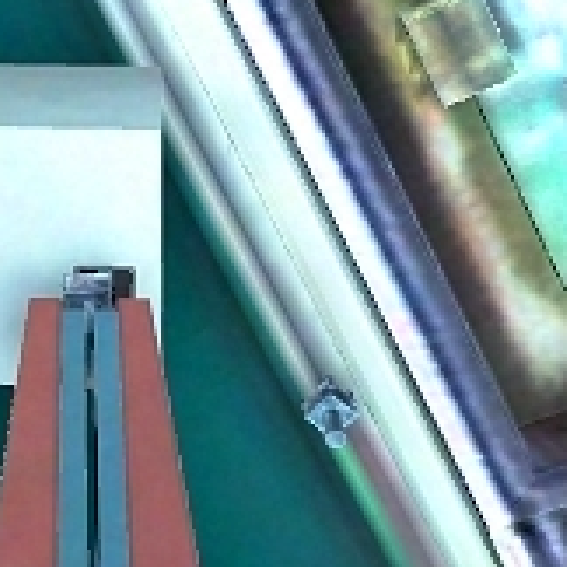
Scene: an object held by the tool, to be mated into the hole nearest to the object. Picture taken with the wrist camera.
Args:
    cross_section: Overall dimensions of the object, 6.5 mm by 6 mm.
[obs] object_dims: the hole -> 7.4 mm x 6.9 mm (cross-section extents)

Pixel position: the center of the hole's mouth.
(105, 291)

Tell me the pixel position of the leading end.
(90, 282)

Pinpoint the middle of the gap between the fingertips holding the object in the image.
(89, 373)

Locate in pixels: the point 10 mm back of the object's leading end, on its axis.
(89, 337)

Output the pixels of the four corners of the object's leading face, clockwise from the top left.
(65, 269), (112, 265), (116, 294), (69, 298)

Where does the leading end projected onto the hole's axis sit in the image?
(104, 299)

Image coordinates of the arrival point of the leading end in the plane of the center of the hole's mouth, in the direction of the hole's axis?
(91, 274)

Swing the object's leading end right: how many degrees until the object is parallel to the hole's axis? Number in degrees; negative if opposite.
+4

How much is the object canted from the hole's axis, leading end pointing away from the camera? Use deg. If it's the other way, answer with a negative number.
-11

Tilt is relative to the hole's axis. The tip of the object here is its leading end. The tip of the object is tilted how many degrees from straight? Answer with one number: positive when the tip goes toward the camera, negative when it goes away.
+11°

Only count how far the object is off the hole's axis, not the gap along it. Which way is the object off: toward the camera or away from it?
Toward the camera, 2 mm.

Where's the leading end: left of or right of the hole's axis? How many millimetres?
left, 2 mm

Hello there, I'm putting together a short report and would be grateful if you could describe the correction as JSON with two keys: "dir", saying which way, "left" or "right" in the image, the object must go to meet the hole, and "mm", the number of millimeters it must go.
{"dir": "right", "mm": 2}

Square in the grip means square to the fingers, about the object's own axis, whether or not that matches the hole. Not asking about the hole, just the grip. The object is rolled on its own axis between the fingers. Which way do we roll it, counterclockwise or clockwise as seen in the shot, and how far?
Clockwise, 7°

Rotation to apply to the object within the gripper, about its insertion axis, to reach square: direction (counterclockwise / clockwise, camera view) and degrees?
clockwise, 7°
